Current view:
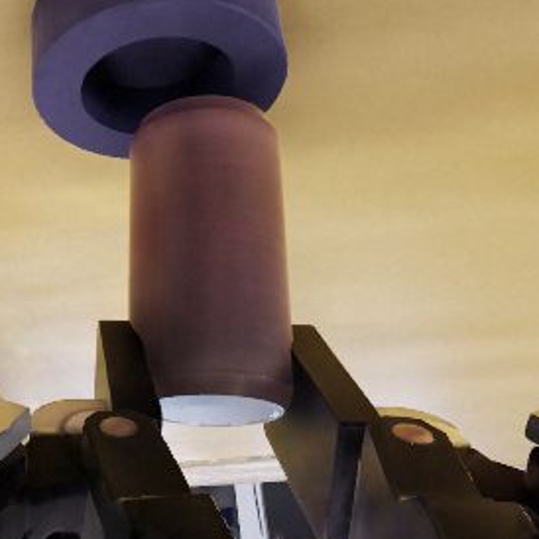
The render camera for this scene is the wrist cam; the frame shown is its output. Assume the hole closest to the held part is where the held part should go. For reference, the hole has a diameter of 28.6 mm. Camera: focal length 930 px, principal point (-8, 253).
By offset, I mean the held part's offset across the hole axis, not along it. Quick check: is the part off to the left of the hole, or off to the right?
It's off to the right.
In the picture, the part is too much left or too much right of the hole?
Too much right
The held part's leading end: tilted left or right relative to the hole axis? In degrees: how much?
4.8 deg right
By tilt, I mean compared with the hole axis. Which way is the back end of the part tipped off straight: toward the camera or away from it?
The back end is tipped away from the camera.
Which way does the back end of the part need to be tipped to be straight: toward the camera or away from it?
The back end needs to be tipped toward the camera.
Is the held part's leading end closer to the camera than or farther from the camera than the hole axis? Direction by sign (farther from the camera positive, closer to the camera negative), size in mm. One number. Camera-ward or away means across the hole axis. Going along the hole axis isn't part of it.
8.5
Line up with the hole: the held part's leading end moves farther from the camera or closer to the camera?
Closer
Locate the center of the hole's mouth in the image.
(157, 89)
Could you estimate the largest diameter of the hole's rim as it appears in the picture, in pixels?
158
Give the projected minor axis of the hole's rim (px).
96
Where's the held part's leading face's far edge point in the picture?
(205, 159)
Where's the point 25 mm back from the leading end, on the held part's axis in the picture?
(206, 250)
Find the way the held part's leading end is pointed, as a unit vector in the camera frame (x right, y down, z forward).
[0.06, -0.92, 0.38]
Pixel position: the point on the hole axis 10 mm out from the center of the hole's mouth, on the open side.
(162, 133)
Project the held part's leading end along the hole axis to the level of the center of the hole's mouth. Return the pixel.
(200, 111)
